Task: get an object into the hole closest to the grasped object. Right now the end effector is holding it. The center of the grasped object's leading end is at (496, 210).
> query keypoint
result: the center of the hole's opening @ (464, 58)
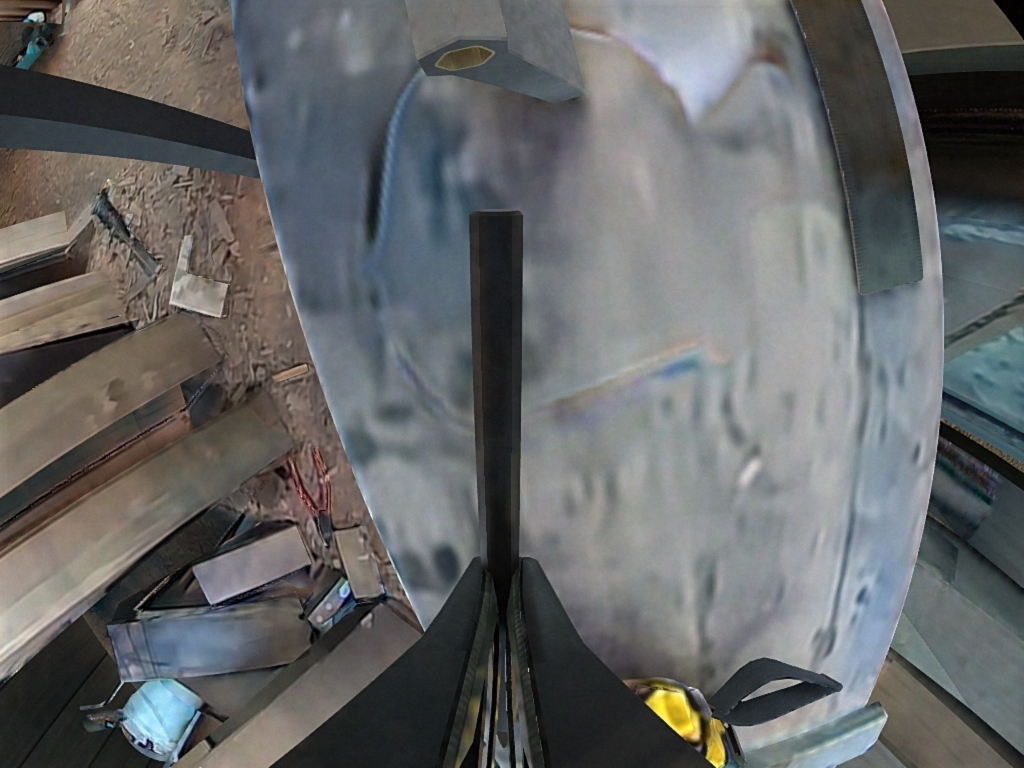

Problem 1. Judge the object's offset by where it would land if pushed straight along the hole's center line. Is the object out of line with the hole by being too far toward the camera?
Yes

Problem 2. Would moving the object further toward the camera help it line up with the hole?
No

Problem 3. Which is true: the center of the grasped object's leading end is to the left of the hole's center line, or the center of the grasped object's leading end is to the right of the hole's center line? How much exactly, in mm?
0.1 mm left

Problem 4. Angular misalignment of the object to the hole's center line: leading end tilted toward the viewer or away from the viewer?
toward

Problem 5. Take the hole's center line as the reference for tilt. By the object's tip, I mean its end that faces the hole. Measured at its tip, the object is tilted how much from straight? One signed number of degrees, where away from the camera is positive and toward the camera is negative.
-8°

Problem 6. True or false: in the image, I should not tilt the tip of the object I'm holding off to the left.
False

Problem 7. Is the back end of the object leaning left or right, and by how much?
Left, 11°
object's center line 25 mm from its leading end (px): (497, 378)
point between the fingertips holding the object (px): (500, 582)
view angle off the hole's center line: 67°
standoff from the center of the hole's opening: 25.1 mm
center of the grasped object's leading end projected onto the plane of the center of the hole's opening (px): (461, 46)
